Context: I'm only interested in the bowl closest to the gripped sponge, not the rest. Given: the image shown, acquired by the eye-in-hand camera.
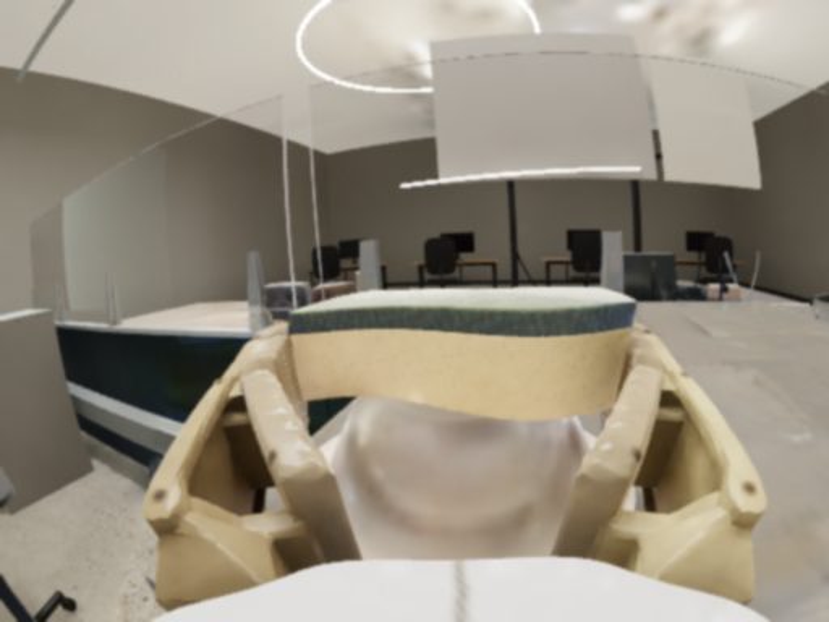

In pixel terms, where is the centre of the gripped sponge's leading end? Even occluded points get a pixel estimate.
(459, 378)
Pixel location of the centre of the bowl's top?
(460, 384)
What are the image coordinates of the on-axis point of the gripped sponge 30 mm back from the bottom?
(456, 296)
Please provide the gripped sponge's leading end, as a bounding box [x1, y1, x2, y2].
[282, 350, 612, 427]
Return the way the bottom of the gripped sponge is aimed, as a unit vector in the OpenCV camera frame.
[0.06, 0.99, 0.12]
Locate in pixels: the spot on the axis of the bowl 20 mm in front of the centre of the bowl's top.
(459, 335)
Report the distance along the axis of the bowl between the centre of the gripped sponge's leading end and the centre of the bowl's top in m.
0.006 m
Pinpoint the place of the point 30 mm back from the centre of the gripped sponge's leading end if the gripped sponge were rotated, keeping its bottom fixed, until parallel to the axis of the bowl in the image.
(456, 297)
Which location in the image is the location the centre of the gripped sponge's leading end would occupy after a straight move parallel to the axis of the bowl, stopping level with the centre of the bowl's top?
(459, 392)
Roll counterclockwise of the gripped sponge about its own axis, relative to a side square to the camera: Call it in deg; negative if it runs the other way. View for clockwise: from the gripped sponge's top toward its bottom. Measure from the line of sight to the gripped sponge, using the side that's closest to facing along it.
-15
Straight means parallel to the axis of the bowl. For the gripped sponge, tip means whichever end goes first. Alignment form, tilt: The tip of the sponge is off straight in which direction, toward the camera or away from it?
The tip is off straight by 3° toward the camera.
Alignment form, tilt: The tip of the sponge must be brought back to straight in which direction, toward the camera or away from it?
The tip must be brought back 3° away from the camera.
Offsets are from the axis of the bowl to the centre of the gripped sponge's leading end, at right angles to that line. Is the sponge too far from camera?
No
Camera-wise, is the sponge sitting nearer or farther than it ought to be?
nearer
